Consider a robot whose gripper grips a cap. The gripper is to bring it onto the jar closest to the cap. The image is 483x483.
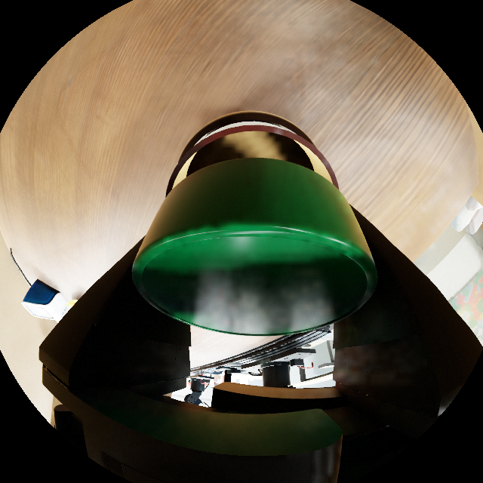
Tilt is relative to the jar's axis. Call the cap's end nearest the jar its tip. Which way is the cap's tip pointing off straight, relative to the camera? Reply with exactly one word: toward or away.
toward

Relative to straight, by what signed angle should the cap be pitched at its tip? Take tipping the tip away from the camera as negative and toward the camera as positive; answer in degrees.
-8°

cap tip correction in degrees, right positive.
-5

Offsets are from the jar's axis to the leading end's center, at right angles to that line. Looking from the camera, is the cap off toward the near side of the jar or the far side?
Far side
